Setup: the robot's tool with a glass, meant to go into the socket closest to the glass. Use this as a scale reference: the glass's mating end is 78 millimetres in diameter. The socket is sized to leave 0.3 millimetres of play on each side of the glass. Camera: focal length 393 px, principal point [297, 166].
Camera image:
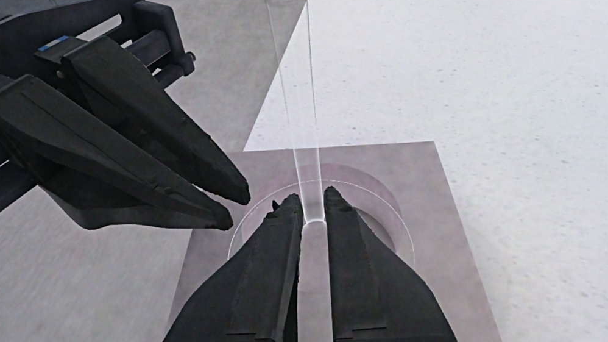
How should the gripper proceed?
Tilt the glass's top 3° further from the camera, pivoting on its bottom. Shift the glass 2.2 mm to the right and 26.0 mm further from the camera. Then guide it straight in.
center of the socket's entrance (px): [320, 218]
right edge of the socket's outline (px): [400, 211]
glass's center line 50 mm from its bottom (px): [310, 174]
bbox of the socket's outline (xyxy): [242, 163, 402, 293]
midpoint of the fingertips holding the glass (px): [312, 195]
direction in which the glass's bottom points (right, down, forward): [0.09, 0.68, 0.73]
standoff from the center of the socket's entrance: 10.2 mm
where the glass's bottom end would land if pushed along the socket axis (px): [320, 265]
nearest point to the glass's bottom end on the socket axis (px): [319, 205]
